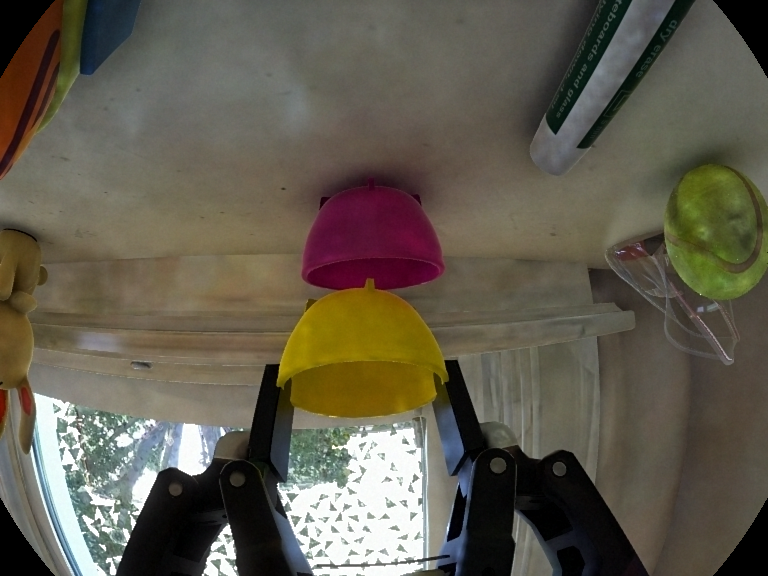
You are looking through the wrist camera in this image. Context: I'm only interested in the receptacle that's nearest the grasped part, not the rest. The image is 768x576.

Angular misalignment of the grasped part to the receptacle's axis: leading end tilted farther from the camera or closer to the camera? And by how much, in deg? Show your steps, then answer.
If it were straight, the grasped part would be seen about 83° from end-on
It's seen about 55° from end-on
Its back end leans 83 - 55 = 28° closer to the camera, so its leading end points farther from the camera
=> 28° farther

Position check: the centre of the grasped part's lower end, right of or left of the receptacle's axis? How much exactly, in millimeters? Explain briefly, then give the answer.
Leading end at [359, 314], receptacle at [373, 277]
Gap along the axis ≈ 14.9 mm
Pushed straight in, it lands at [358, 278]
Its miss has a component of 14.9 px left
Scale that way ≈ 2.43 px/mm
Offset = 14.9 / 2.43 = 6.1 mm
=> 6.1 mm left
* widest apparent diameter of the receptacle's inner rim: 133 px
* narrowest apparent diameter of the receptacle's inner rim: 32 px
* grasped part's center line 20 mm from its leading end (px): [361, 358]
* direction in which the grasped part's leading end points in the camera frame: [-0.08, -0.76, 0.64]
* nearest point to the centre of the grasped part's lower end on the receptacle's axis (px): [375, 313]
